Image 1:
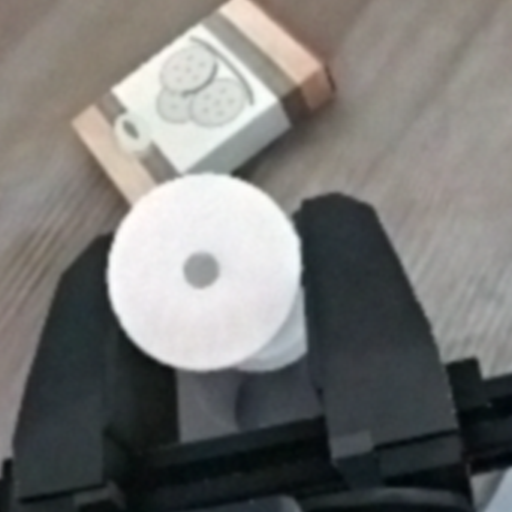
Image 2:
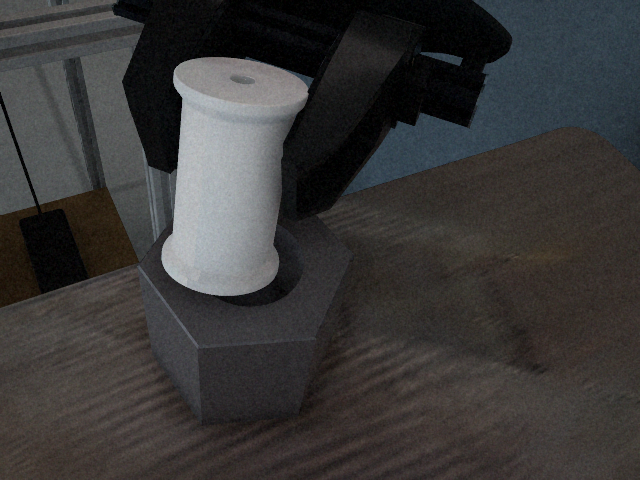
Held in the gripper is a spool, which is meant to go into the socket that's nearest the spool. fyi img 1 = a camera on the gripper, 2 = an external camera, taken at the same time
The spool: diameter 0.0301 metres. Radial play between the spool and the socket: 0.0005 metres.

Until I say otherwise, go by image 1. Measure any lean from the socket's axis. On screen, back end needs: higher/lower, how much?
Higher, 19°

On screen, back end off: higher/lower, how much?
Lower, 19°

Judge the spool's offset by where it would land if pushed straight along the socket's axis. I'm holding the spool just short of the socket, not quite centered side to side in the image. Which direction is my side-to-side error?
Rightward.

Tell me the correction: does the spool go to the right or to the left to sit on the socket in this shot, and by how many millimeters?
To the left, 2.2 millimeters

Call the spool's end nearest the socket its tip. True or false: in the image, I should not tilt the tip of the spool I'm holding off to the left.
True

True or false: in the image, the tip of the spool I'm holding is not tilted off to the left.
False

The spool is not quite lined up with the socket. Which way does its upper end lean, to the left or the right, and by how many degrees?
To the right, 6°

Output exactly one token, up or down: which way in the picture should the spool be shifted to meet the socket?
down

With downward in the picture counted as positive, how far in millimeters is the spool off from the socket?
-10.8 mm
